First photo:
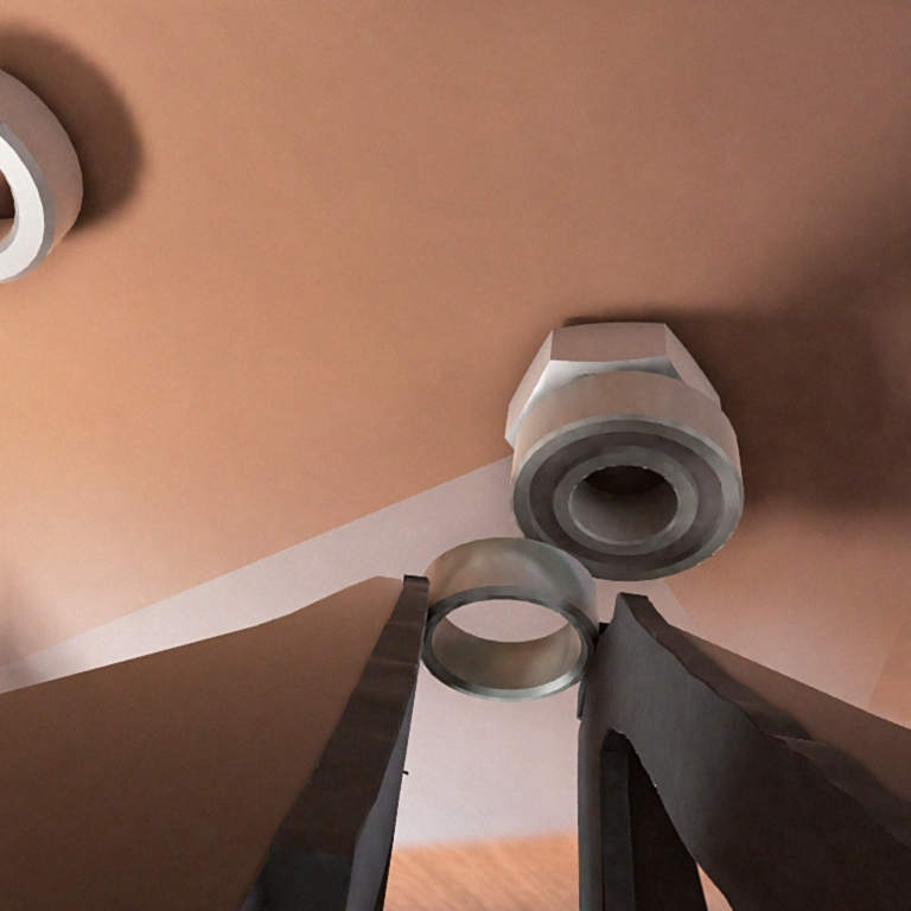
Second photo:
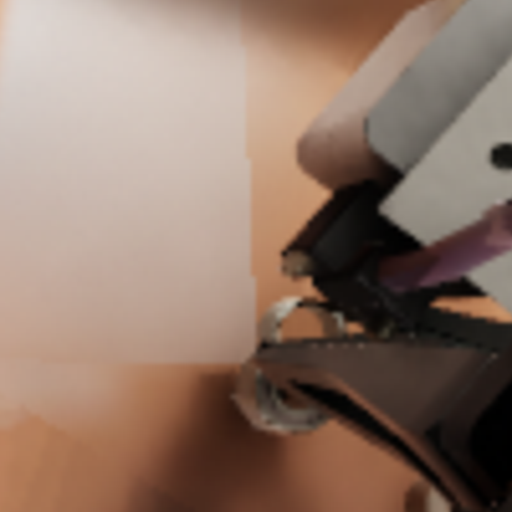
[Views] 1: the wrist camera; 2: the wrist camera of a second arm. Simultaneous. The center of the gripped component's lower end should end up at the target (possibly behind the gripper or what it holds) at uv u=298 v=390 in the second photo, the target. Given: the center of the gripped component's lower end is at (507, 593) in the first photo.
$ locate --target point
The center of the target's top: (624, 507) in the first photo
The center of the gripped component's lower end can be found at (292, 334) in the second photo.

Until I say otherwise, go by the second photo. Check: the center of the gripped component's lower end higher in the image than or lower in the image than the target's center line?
Higher
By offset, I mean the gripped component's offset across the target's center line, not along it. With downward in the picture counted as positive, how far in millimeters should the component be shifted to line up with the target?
+14 mm
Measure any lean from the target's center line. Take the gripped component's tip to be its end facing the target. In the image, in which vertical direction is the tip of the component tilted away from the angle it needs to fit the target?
Up
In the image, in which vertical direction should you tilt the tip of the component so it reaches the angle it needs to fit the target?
Down
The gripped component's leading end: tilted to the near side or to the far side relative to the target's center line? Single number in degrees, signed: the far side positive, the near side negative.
3.7
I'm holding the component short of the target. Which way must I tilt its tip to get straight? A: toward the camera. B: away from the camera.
A
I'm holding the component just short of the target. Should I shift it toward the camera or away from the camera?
I should shift it away from the camera.
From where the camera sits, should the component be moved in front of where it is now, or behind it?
behind
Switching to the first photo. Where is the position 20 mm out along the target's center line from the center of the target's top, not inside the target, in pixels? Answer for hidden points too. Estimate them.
(619, 684)
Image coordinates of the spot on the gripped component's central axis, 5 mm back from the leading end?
(506, 634)
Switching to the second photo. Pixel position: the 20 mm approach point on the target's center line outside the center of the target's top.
(357, 388)
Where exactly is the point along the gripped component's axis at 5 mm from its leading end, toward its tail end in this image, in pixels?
(305, 333)
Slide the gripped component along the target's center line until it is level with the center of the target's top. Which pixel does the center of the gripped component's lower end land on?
(284, 334)
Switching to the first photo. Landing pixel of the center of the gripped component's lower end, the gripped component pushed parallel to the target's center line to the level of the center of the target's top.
(510, 571)
